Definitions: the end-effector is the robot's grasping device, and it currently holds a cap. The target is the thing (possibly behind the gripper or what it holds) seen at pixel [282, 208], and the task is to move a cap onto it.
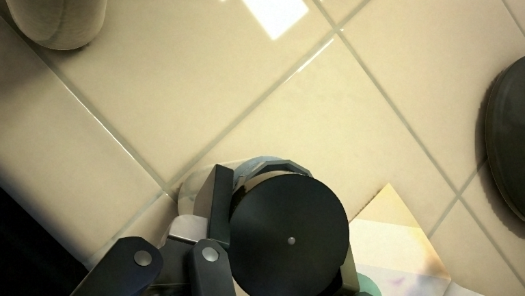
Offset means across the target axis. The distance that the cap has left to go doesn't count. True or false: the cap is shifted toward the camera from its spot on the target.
True
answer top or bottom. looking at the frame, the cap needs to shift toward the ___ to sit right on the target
top
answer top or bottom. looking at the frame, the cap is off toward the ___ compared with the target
bottom
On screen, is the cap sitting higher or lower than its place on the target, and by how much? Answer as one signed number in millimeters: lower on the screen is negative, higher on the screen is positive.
-9.0 mm
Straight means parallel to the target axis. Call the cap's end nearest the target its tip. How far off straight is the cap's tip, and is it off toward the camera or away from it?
5°, away from the camera
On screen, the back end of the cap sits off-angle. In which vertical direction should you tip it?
Up
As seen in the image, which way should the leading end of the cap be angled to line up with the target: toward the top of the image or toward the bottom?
bottom
